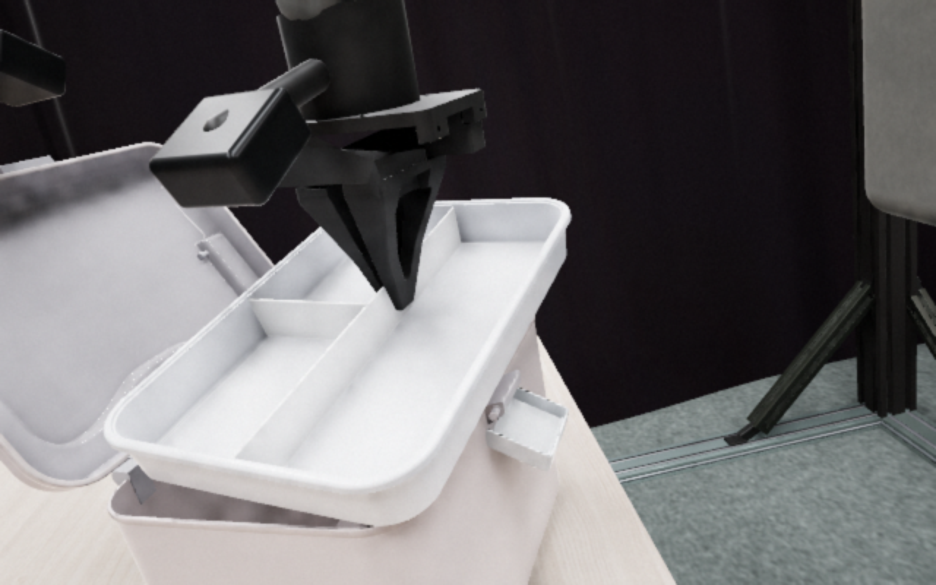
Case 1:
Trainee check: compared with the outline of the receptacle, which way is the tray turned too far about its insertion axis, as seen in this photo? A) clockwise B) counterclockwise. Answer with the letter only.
A
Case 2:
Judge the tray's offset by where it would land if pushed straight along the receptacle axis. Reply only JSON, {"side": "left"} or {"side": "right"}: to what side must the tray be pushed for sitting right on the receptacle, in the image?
{"side": "left"}
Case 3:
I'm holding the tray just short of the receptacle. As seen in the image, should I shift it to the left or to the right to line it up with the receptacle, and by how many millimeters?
To the left, 18 mm
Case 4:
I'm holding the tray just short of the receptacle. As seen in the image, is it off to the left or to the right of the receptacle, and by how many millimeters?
To the right, 18 mm
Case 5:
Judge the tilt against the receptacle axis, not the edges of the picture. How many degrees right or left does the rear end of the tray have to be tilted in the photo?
4° right.
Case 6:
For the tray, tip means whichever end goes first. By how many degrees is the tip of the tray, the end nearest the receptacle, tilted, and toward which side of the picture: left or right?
4° to the right
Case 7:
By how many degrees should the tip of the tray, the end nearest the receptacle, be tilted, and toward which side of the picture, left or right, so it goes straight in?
4° to the left
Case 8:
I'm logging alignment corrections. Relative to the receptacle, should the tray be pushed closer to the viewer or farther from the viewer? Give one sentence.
It should be pushed farther from the viewer.
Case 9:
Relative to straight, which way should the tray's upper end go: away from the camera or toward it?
Its upper end should go away from the camera.
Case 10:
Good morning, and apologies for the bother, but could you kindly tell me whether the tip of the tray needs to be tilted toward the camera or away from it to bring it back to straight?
Toward
